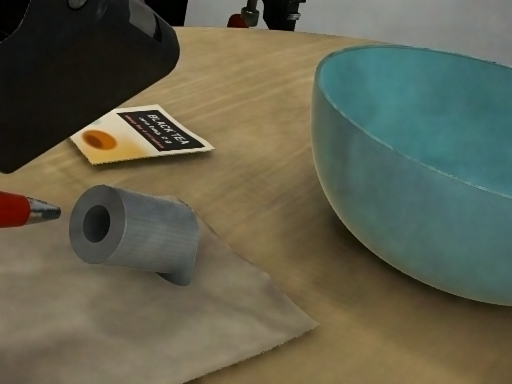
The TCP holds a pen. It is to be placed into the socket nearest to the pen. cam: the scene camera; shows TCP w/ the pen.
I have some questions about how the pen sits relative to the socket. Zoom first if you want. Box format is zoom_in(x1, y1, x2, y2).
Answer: zoom_in(0, 150, 150, 300)
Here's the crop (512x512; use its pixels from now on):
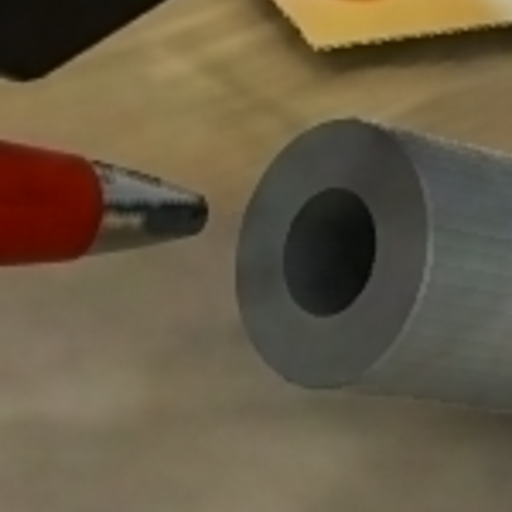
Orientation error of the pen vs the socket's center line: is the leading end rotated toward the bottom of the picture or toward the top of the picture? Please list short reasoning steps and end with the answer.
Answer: Leading end at [198, 213]
10 mm back along its center line: [114, 209]
If it were straight, that would be at [118, 198]
The difference has a component of 11.4 px toward the bottom of the picture
At about 10.41 px/mm, that's 11.4 / 10.41 = 1.1 mm
Its back end leans asin(1.1 / 10) = 6° that way, so its leading end points toward the top of the picture
Final answer: up
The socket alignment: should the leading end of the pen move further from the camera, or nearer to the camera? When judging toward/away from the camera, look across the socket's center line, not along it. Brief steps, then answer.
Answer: Leading end at [198, 213], socket at [329, 251]
Gap along the axis ≈ 12.5 mm
Pushed straight in, it lands at [291, 231]
Its miss has a component of 41.4 px further from the camera
Scale that way ≈ 6.77 px/mm
Offset = 41.4 / 6.77 = 6.1 mm
Final answer: nearer
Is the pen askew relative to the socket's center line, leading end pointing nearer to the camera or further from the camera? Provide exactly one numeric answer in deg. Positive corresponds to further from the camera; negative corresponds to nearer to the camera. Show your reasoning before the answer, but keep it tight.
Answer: Leading end at [198, 213]
10 mm back along its center line: [114, 209]
If it were straight, that would be at [118, 198]
The difference has a component of 1.8 px further from the camera
At about 6.75 px/mm, that's 1.8 / 6.75 = 0.3 mm
Its back end leans asin(0.3 / 10) = 2° that way, so its leading end points nearer to the camera
Final answer: -2
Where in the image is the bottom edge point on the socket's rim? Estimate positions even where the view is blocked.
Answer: [316, 316]
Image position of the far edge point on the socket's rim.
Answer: [284, 243]
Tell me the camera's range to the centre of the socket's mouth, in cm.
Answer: 27.0 cm
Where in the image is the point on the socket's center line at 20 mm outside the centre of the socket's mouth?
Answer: [176, 224]
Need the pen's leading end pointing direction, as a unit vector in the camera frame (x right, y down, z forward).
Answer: [0.60, 0.06, 0.80]
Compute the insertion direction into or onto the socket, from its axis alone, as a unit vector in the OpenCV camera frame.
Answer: [0.56, 0.17, 0.81]
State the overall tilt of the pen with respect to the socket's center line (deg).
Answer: 6°
